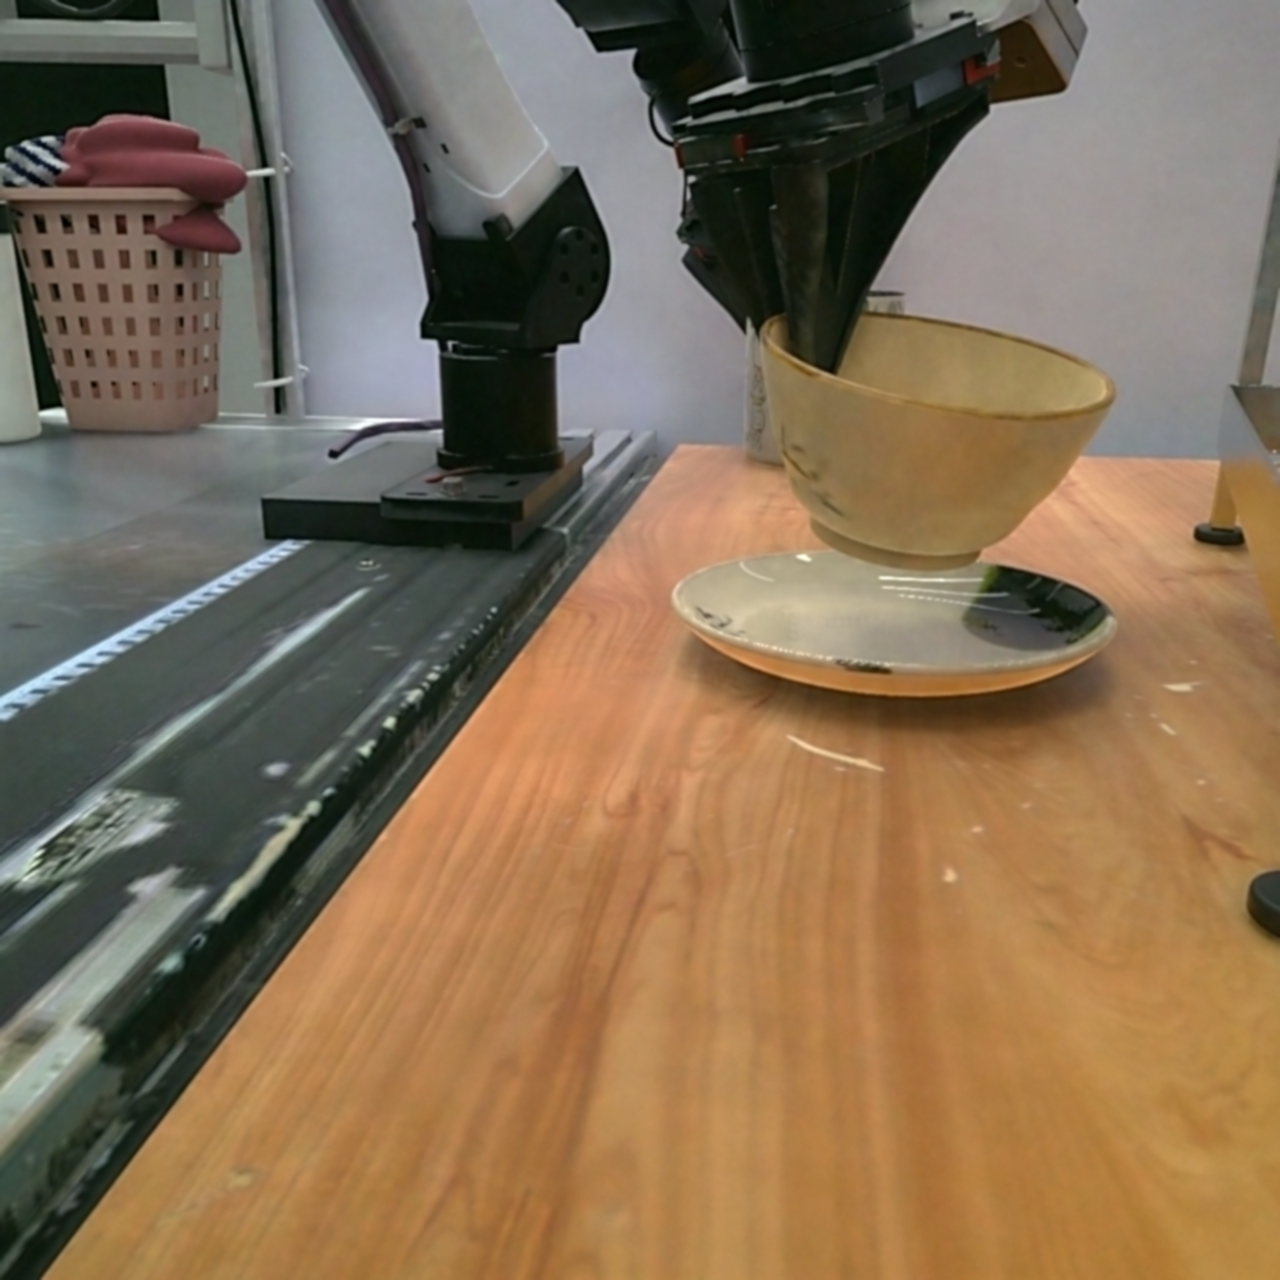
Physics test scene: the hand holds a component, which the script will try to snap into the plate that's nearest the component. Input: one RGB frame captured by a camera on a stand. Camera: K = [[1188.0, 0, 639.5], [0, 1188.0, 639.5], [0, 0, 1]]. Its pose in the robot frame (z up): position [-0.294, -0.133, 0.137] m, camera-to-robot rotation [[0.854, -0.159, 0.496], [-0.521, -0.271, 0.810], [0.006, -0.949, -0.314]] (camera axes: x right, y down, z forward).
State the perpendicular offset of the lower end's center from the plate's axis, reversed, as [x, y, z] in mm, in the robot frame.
[0.5, 1.7, 0.0]

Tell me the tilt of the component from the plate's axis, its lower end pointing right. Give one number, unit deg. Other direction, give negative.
-7

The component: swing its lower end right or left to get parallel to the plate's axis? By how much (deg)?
right, 7°

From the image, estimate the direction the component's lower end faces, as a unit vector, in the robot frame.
[0.01, 0.19, -0.98]

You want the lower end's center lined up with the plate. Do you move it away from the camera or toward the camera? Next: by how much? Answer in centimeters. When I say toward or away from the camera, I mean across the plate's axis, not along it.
away, 0.15 cm

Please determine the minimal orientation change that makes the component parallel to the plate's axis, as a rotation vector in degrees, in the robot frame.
[-11, 0, 0]

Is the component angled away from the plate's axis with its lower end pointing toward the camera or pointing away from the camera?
away
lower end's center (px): (893, 536)
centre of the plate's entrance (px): (886, 601)
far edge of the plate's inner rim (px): (890, 552)
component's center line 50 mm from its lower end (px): (924, 394)
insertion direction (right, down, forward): [-0.01, 0.95, 0.31]
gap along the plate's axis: 2.36 cm
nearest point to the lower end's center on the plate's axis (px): (891, 535)
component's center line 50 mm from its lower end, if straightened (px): (904, 389)
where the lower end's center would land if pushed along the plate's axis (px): (889, 602)
